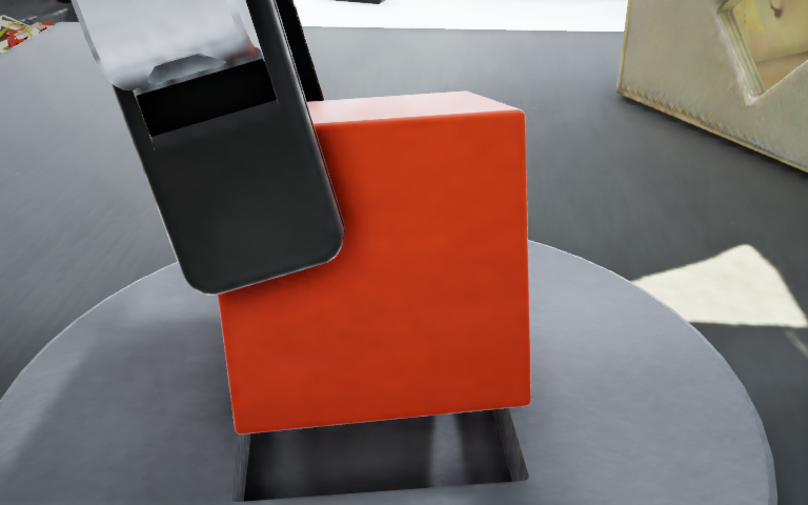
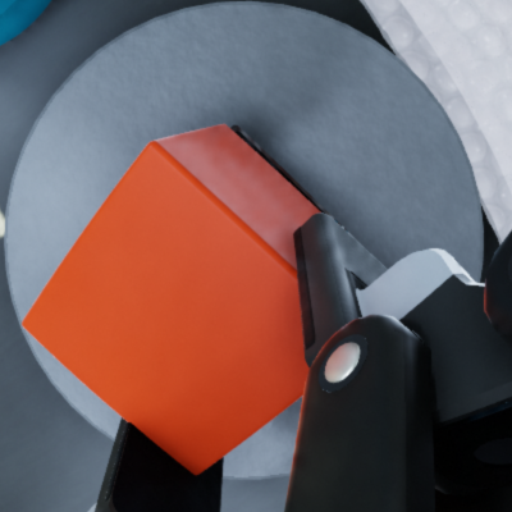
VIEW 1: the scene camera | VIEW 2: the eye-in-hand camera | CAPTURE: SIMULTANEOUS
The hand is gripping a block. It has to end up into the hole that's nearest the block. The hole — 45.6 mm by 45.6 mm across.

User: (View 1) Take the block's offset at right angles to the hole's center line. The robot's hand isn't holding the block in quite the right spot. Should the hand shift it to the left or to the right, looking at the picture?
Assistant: It should shift it to the left.
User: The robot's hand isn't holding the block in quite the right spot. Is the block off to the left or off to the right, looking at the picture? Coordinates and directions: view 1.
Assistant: It's off to the right.
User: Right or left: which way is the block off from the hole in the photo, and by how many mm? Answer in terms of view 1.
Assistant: Right, 0.7 mm
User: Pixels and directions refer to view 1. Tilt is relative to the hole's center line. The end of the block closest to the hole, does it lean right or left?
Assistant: It leans right.
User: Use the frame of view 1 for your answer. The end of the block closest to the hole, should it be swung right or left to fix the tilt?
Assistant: It should be swung left.
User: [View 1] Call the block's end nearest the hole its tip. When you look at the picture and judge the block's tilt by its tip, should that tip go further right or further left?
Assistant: The tip should go further left.
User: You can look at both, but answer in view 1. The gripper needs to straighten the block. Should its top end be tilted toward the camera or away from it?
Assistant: toward
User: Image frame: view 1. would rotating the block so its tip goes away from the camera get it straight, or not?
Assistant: yes
